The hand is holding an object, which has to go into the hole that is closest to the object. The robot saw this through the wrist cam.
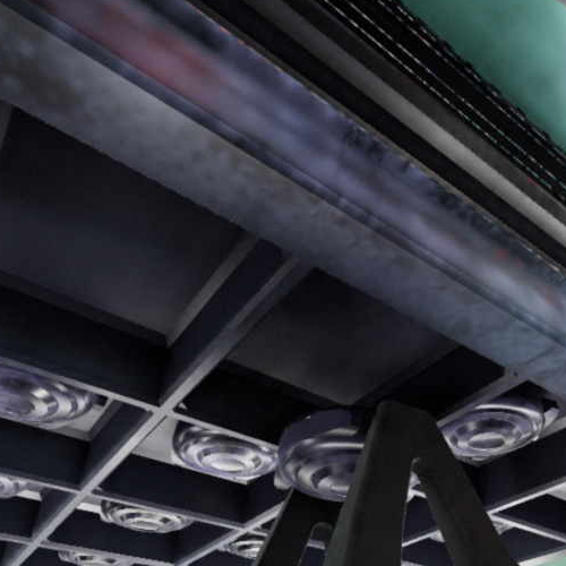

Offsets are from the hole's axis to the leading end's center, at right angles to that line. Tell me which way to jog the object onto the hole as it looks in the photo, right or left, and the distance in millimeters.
Left, 4.7 millimeters
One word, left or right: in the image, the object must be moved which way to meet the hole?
left
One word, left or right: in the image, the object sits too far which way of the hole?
right
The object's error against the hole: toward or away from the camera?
Away
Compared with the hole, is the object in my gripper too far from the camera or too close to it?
It's too far from the camera.
